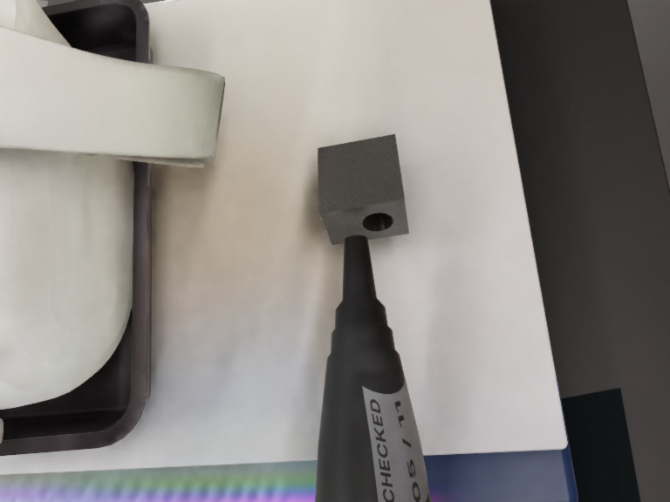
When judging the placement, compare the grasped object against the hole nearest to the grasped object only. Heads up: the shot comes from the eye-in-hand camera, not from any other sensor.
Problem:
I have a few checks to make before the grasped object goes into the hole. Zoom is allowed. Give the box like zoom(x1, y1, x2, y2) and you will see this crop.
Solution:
zoom(270, 180, 450, 360)
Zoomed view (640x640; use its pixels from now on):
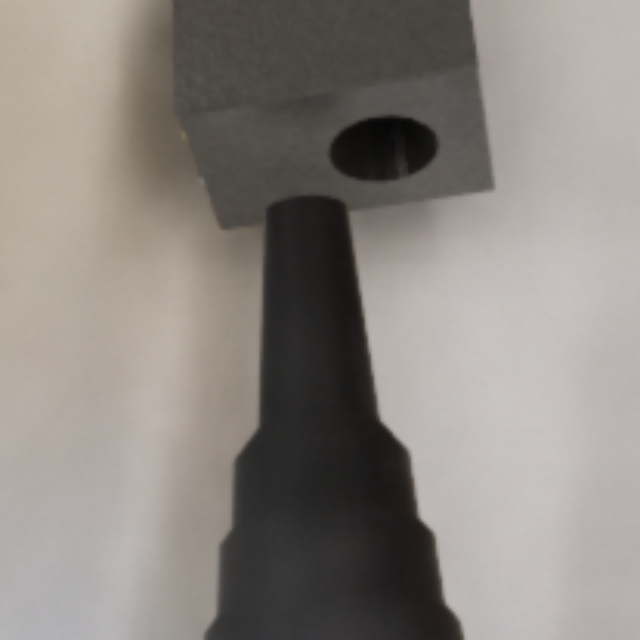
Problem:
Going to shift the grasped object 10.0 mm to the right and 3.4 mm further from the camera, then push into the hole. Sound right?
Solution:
No. Swing the grasped object's back end 13.7° nearer to the camera, pivoting on its leading end. Then make that move, and slide it straight in.
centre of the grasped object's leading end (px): [305, 210]
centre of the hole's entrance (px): [383, 149]
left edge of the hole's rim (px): [328, 154]
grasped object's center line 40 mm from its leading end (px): [326, 549]
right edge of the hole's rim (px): [438, 144]
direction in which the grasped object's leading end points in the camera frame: [-0.04, -0.94, 0.33]
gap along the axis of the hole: 10.4 mm
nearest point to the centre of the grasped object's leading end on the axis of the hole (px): [390, 219]
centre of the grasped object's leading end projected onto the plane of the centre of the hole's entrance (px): [301, 140]
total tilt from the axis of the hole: 13.7°
